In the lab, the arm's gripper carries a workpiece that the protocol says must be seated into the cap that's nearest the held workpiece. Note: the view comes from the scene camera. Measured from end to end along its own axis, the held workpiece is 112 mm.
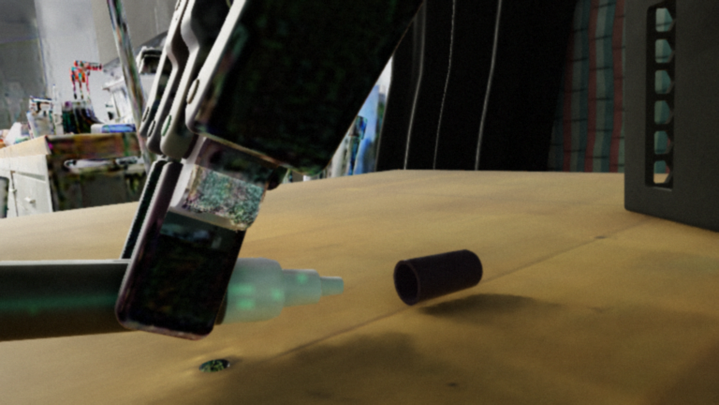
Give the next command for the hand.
Swing the workpiece's tail end 8.7 degrees toward the bottom of the picture, pivoting on its leading end. Shift the workpiece 0.4 cm toward the bottom of the picture. Then push it straight in.

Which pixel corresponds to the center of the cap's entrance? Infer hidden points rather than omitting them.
(406, 282)

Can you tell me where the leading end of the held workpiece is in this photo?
(340, 285)

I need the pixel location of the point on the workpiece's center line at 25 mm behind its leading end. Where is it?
(257, 289)

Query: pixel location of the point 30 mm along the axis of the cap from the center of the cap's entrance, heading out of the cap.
(321, 303)

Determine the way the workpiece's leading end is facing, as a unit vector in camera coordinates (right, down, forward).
[0.87, 0.04, 0.49]

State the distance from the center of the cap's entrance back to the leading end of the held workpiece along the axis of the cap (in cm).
2.3 cm

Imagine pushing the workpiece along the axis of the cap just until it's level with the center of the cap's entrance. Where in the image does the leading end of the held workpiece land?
(404, 271)

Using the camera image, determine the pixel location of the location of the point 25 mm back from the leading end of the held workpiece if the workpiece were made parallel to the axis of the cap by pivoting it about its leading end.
(258, 303)

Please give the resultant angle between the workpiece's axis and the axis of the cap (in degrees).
8.8 degrees
